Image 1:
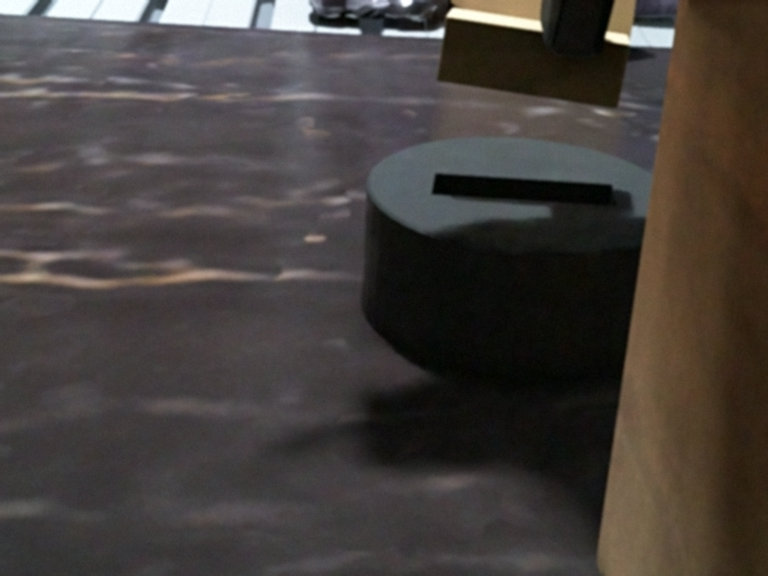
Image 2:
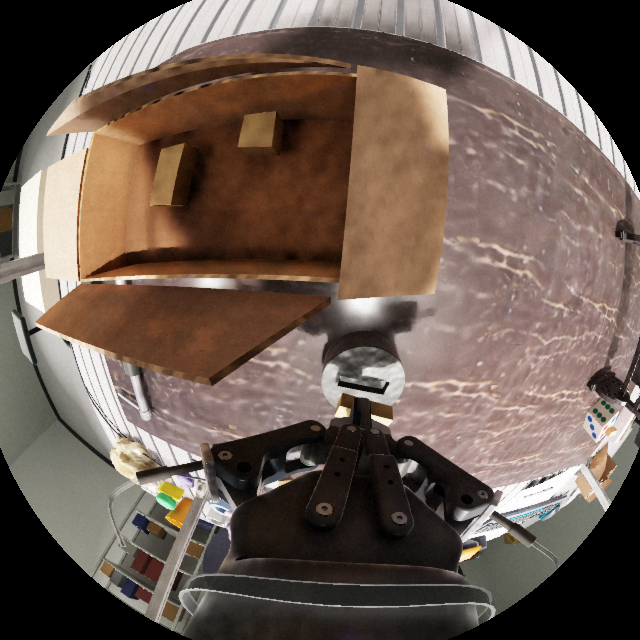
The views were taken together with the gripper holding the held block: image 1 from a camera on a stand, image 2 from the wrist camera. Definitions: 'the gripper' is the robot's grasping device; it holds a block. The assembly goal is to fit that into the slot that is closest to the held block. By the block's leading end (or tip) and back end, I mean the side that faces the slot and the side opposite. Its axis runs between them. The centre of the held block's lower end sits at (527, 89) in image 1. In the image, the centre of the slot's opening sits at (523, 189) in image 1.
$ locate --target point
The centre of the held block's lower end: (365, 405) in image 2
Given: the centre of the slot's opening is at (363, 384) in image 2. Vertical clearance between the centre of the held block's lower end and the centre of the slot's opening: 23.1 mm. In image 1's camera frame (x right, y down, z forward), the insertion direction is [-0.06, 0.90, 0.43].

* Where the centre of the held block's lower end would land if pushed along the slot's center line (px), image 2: (363, 387)
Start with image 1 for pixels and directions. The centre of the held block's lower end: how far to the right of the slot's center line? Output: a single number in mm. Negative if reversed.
-1
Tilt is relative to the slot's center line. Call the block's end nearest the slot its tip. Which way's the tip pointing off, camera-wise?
Toward the camera.
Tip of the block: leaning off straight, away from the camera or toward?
Toward
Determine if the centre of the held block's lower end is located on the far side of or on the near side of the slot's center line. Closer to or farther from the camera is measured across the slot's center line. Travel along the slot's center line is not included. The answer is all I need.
Far side
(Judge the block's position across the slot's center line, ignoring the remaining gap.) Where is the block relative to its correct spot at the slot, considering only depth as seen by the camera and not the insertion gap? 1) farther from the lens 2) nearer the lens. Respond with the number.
1
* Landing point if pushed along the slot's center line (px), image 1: (517, 183)
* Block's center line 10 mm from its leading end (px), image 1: (535, 46)
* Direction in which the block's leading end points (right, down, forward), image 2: [0.21, -0.41, 0.89]
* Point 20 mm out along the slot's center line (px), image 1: (531, 107)
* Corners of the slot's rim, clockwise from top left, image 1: (431, 172), (612, 184), (619, 206), (431, 194)
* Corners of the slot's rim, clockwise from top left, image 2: (340, 372), (389, 382), (384, 395), (337, 385)
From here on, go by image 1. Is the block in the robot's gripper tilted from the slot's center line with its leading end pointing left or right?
Left
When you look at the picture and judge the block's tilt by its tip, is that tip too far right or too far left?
The tip is too far left.
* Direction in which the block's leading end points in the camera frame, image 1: [-0.14, 0.93, 0.34]
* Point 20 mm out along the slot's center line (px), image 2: (364, 398)
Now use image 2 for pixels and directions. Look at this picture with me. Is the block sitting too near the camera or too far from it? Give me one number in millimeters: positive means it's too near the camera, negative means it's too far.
-4 mm
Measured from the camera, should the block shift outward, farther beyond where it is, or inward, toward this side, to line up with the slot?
Inward
